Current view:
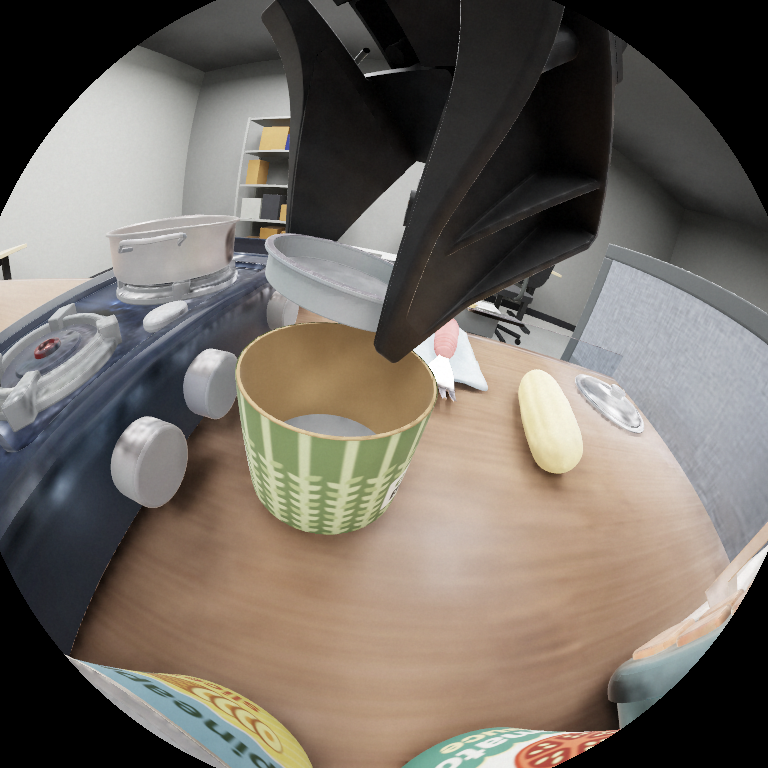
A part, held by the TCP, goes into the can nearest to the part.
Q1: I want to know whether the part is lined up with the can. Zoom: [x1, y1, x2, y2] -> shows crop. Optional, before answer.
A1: [210, 180, 580, 550]
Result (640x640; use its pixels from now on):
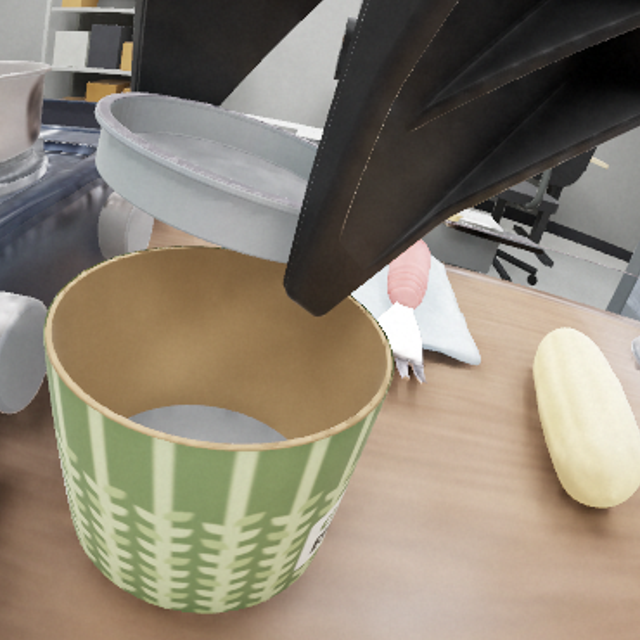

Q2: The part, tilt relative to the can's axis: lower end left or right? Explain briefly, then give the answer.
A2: Lower end at (235, 191)
10 mm back along its center line: (252, 147)
If it were straight, that would be at (243, 145)
The difference has a component of 9.7 px right
At about 5.01 px/mm, that's 9.7 / 5.01 = 1.9 mm
Its upper end leans asin(1.9 / 10) = 11° that way, so its lower end points left
So: Left

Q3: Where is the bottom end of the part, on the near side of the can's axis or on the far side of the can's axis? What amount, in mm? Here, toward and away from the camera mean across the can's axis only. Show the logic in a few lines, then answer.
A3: Lower end at (235, 191), can at (222, 319)
Gap along the axis ≈ 16.2 mm
Pushed straight in, it lands at (224, 261)
Its miss has a component of 57.4 px to the far side
Scale that way ≈ 2.37 px/mm
Offset = 57.4 / 2.37 = 24.2 mm
So: 24.2 mm to the far side
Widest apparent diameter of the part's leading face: 285 px
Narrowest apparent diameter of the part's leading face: 91 px
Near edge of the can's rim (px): (209, 442)
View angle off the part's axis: 72°
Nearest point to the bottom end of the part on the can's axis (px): (235, 236)
